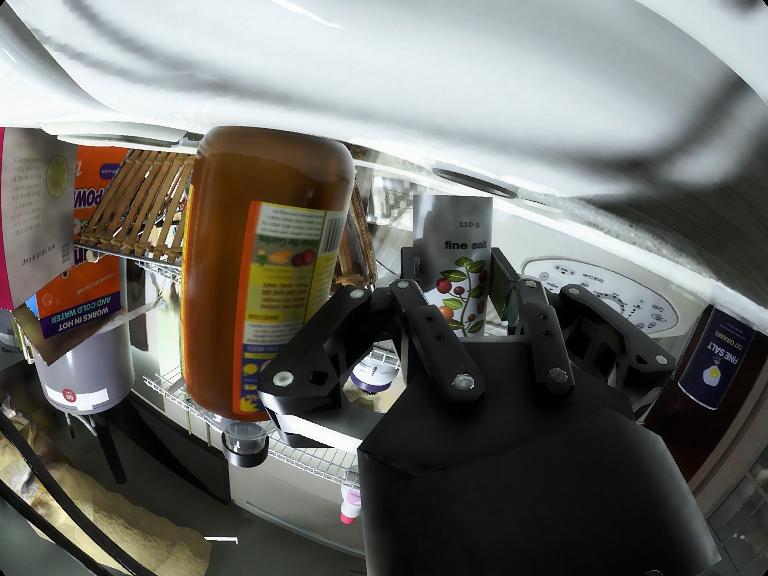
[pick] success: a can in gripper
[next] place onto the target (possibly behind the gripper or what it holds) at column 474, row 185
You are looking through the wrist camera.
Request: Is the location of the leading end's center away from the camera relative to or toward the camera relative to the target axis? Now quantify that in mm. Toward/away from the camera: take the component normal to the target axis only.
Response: Hard to tell from this view: somewhere between 10.0 mm away and 35.0 mm away. I'd look again from closer, or from another side.
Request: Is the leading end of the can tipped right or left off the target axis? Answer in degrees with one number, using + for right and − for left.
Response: -16
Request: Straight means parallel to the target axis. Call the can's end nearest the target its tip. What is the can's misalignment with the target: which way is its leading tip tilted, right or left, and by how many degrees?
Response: Left, 16 degrees
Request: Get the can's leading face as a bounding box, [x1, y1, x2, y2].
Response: [412, 194, 493, 197]
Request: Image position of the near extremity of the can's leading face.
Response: [452, 195]
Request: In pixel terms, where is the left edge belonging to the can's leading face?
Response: [413, 194]
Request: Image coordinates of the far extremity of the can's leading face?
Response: [453, 195]
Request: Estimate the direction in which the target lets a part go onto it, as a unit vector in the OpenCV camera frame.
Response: [0.26, -0.92, -0.30]
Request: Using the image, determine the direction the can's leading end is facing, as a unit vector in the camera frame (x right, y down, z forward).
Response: [-0.01, -0.96, -0.28]
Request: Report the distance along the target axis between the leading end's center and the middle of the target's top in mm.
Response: 6.9 mm
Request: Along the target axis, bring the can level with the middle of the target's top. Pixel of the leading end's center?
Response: [456, 182]
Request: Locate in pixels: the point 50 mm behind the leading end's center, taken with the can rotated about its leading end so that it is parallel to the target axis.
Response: [424, 287]
